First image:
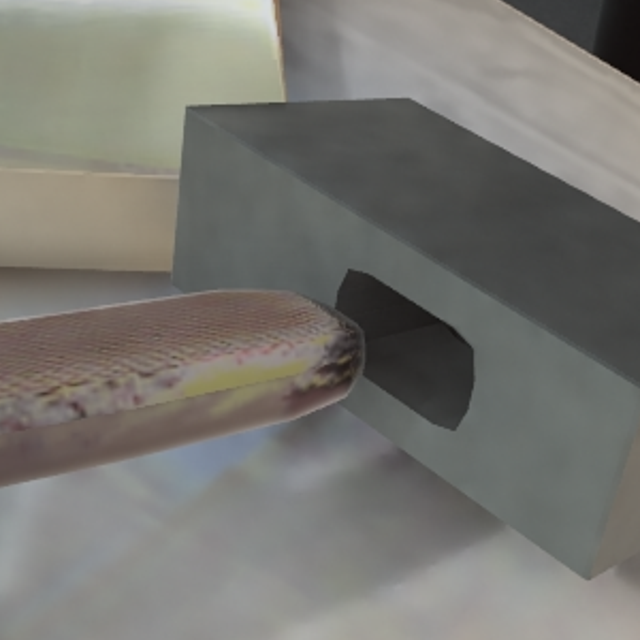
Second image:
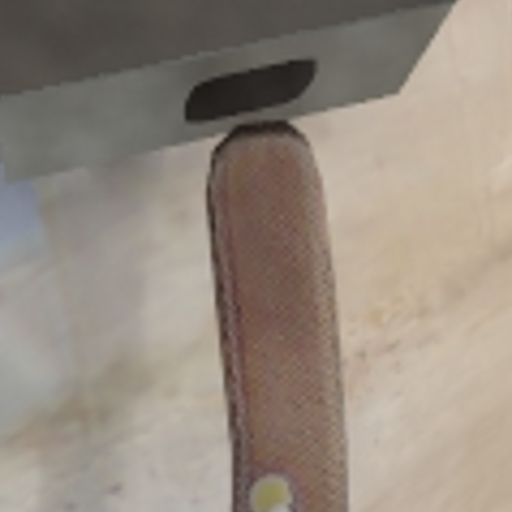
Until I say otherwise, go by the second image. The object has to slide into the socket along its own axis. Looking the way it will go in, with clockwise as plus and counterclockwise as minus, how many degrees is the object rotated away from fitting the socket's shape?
-9°
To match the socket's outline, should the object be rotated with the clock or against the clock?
with
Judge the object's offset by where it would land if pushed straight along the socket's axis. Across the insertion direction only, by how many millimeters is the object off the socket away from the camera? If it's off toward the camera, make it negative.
-3.2 mm
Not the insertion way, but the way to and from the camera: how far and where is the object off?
3.2 mm too close to the camera
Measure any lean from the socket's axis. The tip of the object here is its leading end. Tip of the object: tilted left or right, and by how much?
Right by 13°
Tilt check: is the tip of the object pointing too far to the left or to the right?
right
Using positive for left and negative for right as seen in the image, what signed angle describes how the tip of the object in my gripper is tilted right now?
-13°
